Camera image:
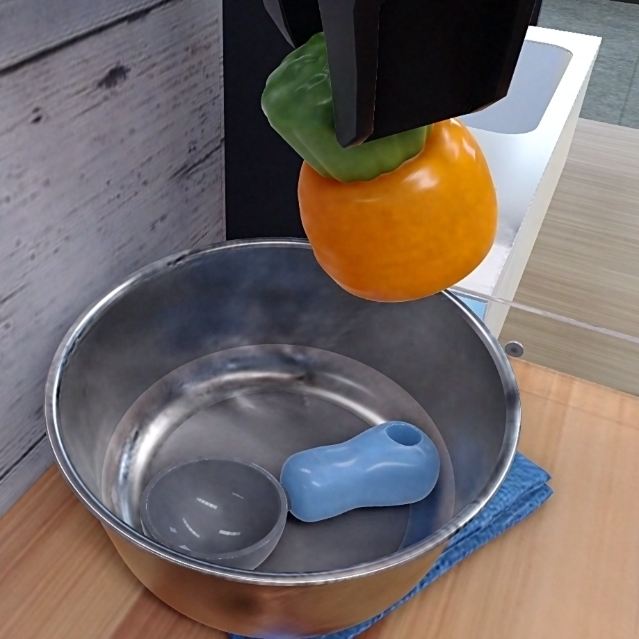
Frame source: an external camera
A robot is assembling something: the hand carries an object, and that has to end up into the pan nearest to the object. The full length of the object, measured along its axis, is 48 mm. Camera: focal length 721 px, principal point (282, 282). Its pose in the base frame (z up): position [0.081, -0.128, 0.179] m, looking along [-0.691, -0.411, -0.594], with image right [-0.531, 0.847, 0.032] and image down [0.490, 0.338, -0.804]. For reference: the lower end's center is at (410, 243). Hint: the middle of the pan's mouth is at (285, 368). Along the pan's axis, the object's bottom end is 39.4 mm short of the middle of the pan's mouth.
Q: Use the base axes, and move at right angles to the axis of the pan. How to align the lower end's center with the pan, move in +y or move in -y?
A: -y
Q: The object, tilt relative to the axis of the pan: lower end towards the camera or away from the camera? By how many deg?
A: away, 12°
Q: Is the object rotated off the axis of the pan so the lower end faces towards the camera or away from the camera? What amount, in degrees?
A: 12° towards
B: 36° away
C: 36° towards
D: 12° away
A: D
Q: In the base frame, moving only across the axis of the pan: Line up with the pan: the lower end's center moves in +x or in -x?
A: +x
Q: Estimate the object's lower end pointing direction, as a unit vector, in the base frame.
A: [-0.33, 0.25, -0.91]
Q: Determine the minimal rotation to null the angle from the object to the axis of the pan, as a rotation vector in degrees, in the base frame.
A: [-15, -20, 0]
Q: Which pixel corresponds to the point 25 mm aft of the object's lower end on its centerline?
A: (378, 152)
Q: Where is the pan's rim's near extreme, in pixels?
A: (247, 568)
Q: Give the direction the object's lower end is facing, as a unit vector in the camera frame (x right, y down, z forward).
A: [0.36, 0.65, 0.66]
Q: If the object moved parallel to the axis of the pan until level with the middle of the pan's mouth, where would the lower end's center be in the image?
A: (388, 377)
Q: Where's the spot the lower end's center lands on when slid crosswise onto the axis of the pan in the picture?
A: (291, 233)
